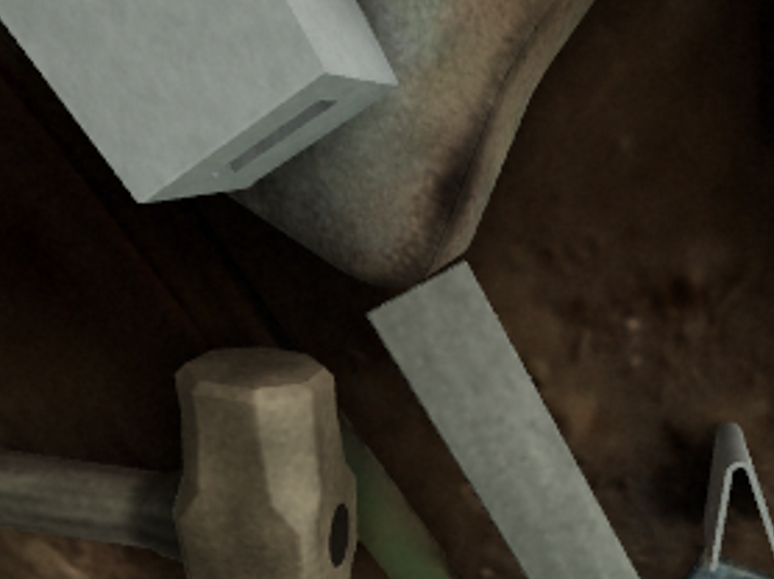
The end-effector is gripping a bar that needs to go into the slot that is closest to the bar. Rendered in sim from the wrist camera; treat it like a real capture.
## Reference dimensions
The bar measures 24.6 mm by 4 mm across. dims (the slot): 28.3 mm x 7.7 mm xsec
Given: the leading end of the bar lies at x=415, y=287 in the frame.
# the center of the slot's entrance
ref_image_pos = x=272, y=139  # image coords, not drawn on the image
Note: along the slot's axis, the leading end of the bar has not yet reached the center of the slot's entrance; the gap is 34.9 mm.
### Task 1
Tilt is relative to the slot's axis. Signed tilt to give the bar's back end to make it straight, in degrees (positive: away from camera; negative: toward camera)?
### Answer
+10°
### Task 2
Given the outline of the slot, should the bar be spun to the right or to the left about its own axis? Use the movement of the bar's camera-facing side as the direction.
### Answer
left
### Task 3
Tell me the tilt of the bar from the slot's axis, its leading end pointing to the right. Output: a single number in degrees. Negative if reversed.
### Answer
0
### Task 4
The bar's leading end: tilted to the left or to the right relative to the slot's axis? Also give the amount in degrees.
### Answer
0°
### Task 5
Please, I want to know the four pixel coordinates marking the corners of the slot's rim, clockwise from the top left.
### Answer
x=208, y=177, x=319, y=99, x=338, y=101, x=232, y=174
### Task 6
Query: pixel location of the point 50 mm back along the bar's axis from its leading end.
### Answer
x=528, y=482
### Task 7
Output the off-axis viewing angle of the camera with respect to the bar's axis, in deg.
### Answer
82°
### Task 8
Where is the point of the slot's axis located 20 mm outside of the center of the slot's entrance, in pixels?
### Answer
x=335, y=241
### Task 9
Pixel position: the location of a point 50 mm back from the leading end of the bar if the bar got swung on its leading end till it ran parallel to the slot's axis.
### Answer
x=523, y=473
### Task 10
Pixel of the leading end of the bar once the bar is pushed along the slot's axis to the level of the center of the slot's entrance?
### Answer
x=315, y=114
